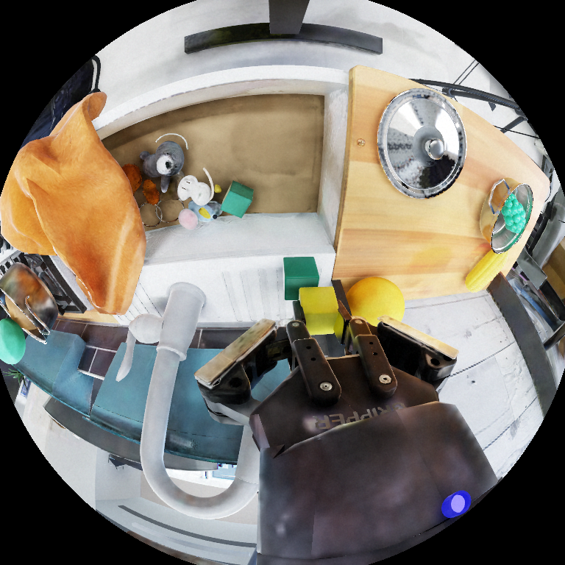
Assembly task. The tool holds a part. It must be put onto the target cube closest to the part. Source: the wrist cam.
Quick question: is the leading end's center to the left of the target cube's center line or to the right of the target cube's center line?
right

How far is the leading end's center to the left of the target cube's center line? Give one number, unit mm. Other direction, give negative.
-10.4

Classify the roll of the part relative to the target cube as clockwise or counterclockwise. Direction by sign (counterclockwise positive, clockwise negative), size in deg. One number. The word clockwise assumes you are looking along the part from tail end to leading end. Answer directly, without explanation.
2.3

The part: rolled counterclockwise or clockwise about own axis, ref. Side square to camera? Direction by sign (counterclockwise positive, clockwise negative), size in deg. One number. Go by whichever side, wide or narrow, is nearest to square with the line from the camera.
-11.2

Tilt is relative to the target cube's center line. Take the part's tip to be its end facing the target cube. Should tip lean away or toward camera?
toward

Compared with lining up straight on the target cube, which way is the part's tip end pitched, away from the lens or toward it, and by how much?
Away from the lens, 3.6°

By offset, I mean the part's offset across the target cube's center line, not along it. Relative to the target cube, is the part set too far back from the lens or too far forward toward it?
Too far back from the lens, 8.7 mm.

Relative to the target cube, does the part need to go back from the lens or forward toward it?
Forward toward the lens, 8.7 mm.
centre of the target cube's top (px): x=301, y=289
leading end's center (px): x=315, y=298
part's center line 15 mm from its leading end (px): x=317, y=311
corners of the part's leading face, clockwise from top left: x=299, y=286, x=333, y=285, x=329, y=308, x=298, y=309
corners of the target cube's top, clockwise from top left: x=285, y=278, x=320, y=277, x=315, y=300, x=284, y=301
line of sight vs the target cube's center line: 47.7°
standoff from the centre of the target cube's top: 5.0 mm
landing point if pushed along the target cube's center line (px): x=314, y=294
